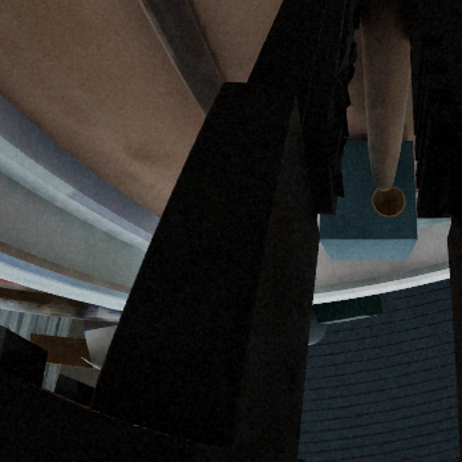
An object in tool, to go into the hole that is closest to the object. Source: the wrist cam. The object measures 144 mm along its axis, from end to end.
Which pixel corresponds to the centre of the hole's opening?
(388, 200)
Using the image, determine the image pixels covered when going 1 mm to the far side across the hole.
3.3
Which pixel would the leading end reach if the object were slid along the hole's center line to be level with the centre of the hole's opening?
(382, 191)
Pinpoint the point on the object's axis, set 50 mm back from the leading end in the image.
(386, 76)
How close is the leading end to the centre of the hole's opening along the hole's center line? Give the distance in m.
0.0094 m
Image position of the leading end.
(383, 181)
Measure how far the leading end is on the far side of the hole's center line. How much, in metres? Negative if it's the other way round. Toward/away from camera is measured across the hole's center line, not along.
0.0029
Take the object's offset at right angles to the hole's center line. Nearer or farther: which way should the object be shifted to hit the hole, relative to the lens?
Nearer
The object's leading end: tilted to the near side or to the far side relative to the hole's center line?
Near side
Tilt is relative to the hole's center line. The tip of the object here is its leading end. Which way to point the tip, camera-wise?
Away from the camera.
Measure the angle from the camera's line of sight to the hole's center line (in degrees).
15°
